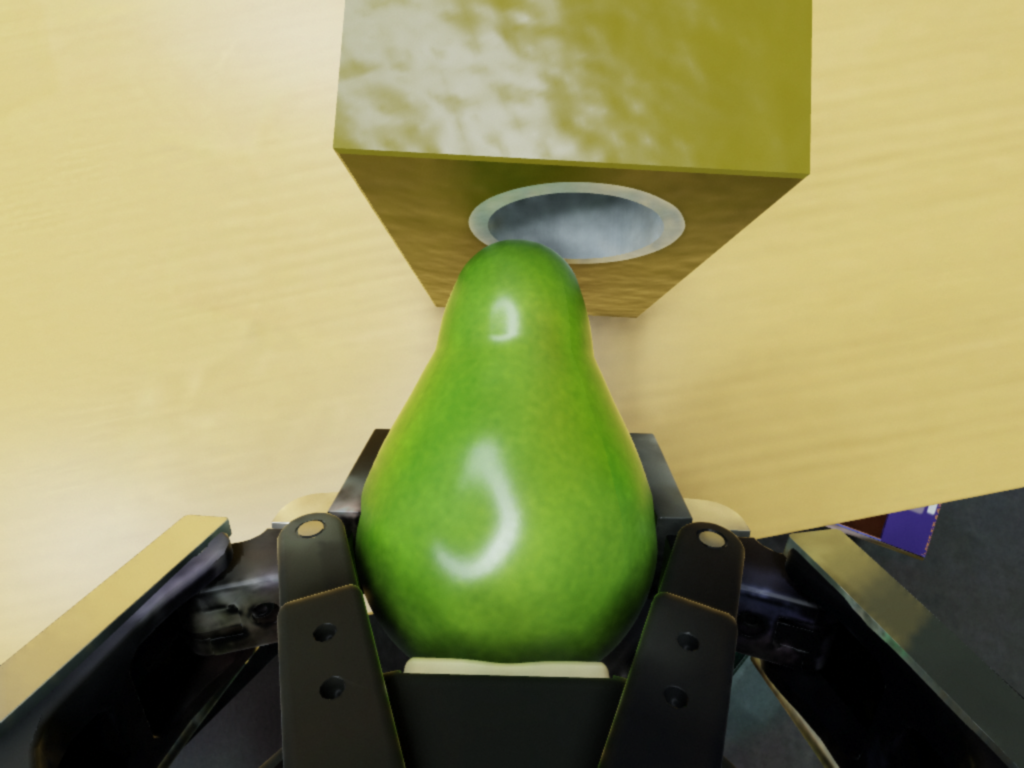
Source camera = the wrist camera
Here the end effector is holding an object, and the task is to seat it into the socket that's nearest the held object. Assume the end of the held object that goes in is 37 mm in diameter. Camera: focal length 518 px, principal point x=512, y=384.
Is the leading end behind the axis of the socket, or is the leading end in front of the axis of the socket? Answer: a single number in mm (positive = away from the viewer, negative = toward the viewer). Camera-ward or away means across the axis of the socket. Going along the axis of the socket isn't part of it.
9.7
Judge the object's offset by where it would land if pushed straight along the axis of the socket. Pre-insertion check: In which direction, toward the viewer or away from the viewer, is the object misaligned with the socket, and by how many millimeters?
Away from the viewer, 9.7 mm
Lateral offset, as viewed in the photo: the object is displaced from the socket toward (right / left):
Left
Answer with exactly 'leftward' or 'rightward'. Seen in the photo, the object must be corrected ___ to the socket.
rightward
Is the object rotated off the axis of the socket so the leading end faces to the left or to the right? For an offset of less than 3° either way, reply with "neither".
neither
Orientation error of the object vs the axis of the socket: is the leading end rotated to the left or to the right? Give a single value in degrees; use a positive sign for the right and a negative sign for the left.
-1
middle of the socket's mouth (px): x=574, y=231
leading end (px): x=519, y=245
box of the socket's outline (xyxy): [487, 192, 664, 258]
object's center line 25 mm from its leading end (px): x=514, y=347
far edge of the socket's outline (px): x=568, y=258
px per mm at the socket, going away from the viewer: 1.7
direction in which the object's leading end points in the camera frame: [0.04, -0.99, 0.09]
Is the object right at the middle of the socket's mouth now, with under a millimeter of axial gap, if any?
yes
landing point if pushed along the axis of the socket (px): x=519, y=244
